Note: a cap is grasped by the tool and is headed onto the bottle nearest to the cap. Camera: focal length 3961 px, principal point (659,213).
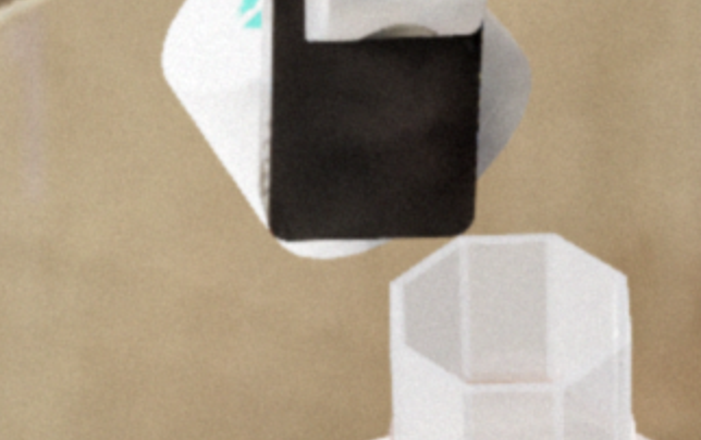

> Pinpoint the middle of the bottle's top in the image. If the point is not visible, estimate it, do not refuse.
(509,311)
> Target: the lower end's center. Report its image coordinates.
(401,147)
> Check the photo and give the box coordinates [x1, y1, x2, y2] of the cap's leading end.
[272, 37, 532, 259]
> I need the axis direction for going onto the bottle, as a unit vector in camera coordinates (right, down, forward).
[-0.01, 0.77, 0.64]
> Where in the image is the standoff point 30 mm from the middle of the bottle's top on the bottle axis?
(505,89)
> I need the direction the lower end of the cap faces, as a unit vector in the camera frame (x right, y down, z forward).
[0.51, 0.69, 0.52]
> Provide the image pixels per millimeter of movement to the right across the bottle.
9.4
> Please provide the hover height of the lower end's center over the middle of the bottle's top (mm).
16.4 mm
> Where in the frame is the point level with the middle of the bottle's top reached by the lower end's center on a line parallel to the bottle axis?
(406,265)
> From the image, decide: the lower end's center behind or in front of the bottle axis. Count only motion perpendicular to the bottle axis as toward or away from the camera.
behind
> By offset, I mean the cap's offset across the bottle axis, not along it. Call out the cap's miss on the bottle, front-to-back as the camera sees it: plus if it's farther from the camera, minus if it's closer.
+8.0 mm
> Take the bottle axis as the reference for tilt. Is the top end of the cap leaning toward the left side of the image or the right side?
Left side
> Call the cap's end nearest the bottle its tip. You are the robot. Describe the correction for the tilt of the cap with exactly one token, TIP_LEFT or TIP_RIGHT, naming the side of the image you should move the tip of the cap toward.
TIP_LEFT
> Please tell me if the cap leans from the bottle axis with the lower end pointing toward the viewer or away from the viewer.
toward
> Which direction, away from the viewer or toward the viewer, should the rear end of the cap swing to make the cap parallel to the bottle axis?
toward
